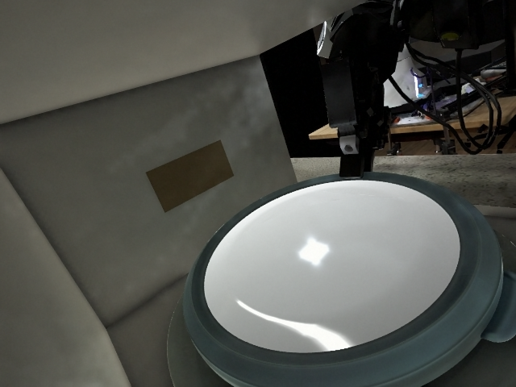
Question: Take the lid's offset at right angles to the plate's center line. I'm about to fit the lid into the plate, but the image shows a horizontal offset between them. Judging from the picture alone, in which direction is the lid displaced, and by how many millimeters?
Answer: Right, 4 mm.
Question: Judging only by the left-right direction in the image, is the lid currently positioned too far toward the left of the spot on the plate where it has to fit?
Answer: No
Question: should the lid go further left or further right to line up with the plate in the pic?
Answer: further left
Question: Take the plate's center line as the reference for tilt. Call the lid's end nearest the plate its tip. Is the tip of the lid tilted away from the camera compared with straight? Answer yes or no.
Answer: yes
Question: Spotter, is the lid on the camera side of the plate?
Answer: Yes
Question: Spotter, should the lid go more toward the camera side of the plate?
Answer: No
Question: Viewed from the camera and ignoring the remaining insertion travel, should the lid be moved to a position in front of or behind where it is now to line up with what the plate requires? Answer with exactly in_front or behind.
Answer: behind
